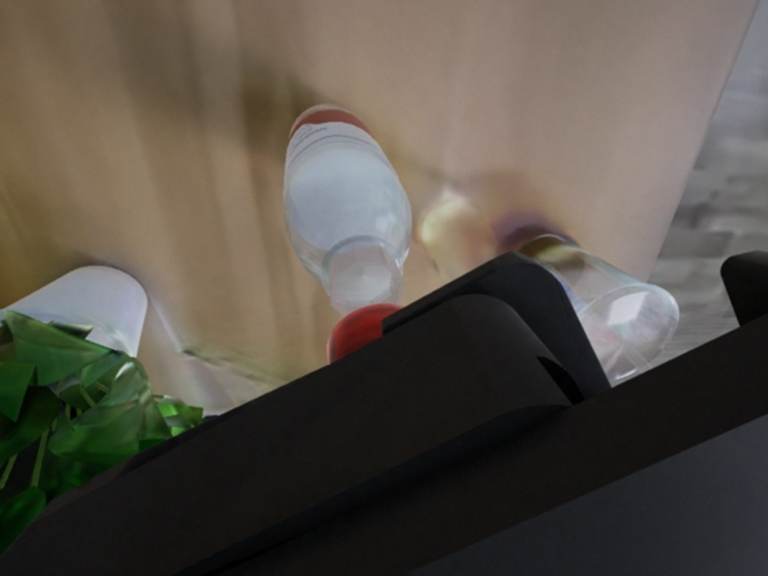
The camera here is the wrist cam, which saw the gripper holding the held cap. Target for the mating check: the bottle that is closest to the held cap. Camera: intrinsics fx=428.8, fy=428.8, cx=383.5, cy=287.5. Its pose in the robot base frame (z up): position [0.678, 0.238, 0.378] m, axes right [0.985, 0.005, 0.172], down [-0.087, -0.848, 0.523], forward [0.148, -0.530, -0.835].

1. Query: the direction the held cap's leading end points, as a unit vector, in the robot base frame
[0.01, 0.00, -1.00]
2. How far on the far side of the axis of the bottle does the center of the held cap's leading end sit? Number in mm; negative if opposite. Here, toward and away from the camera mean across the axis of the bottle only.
2.1
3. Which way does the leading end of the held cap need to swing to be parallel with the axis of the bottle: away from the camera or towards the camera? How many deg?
0.0°
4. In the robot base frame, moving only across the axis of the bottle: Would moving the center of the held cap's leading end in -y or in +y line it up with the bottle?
+y
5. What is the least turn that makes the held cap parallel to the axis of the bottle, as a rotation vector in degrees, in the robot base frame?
[0, 1, 0]
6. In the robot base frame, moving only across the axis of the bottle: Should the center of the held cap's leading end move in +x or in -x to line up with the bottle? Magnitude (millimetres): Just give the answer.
0.3 mm -x
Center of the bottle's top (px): (367, 293)
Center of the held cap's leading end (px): (380, 347)
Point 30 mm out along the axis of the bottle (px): (381, 347)
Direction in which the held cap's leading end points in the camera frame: [-0.16, -0.53, 0.84]
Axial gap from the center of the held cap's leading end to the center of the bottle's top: 27.3 mm
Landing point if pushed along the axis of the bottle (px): (368, 298)
